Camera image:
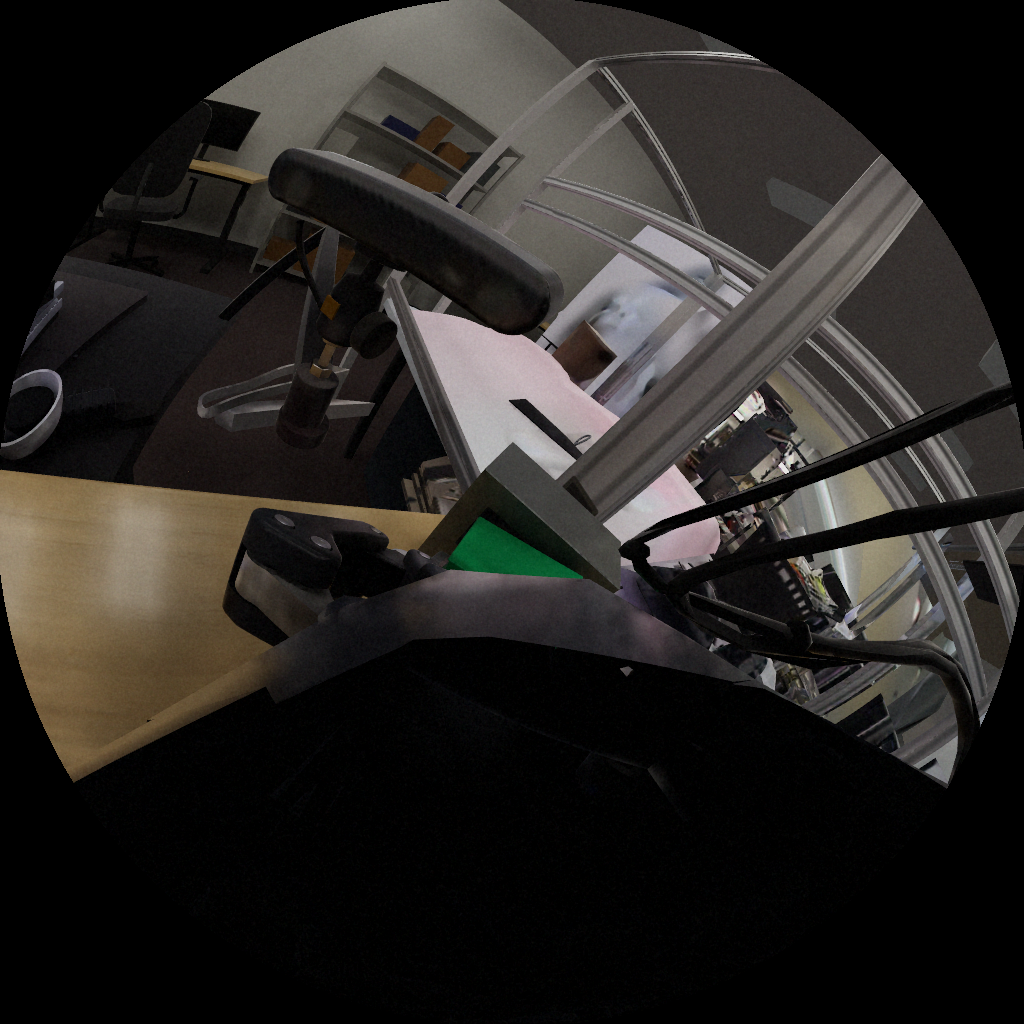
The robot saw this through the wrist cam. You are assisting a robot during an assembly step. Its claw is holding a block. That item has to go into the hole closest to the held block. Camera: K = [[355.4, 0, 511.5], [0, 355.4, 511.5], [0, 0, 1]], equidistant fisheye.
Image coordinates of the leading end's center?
(519, 565)
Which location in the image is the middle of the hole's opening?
(515, 564)
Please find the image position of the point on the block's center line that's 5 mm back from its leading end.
(516, 571)
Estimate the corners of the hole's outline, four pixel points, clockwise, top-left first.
(488, 506), (578, 585), (538, 613), (454, 542)
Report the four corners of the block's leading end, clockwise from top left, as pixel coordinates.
(479, 515), (583, 576), (554, 609), (459, 554)
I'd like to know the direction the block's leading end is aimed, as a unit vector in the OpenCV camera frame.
[0.29, -0.49, 0.82]
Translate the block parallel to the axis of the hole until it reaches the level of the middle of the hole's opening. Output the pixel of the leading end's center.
(520, 563)
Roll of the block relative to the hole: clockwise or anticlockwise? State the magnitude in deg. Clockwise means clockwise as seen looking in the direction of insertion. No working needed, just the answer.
anticlockwise, 12 degrees
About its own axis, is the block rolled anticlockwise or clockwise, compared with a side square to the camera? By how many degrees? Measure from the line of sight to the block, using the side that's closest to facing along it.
clockwise, 8 degrees
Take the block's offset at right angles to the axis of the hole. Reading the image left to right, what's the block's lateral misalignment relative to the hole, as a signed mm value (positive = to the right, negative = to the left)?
+2.3 mm
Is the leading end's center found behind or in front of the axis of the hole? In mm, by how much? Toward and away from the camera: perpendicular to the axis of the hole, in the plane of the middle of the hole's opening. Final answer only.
in front, 2.2 mm
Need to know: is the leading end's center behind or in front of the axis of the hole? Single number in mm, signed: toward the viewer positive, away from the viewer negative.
2.2
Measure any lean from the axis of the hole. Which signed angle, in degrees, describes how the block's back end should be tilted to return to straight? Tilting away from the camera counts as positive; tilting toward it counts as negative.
-4°
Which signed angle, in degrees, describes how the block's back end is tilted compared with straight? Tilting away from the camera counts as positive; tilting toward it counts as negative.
+4°
